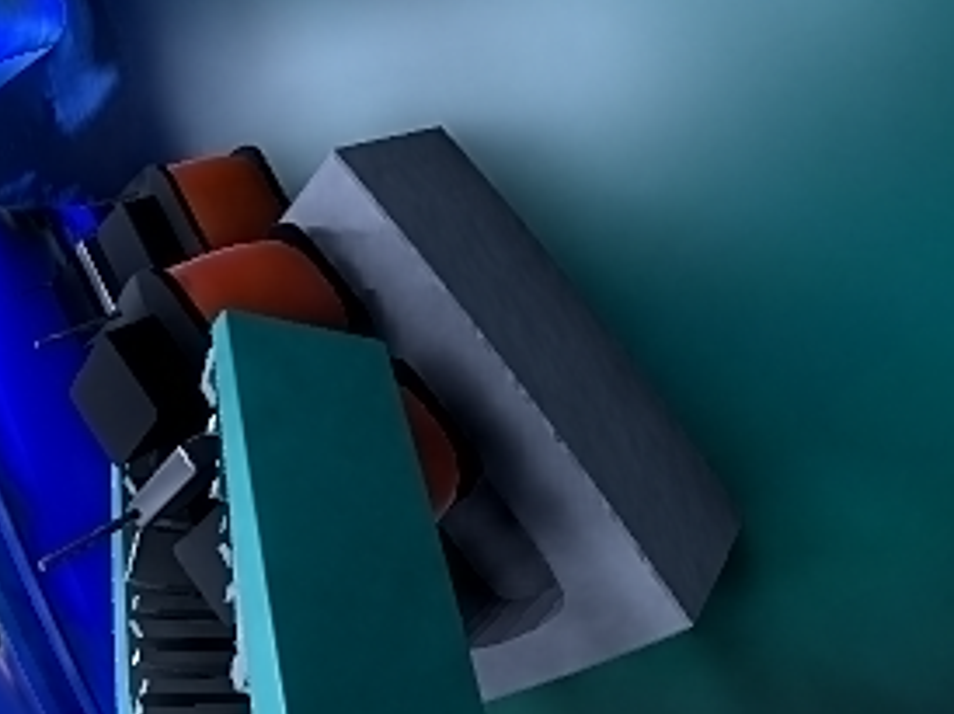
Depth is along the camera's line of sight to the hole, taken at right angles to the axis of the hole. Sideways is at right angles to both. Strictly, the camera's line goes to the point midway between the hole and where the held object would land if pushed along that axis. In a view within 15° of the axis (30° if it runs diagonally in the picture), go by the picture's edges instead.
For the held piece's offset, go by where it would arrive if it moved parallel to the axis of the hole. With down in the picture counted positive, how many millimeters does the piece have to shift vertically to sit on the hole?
26 mm
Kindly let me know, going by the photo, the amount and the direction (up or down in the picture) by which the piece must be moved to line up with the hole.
Down, 26 mm
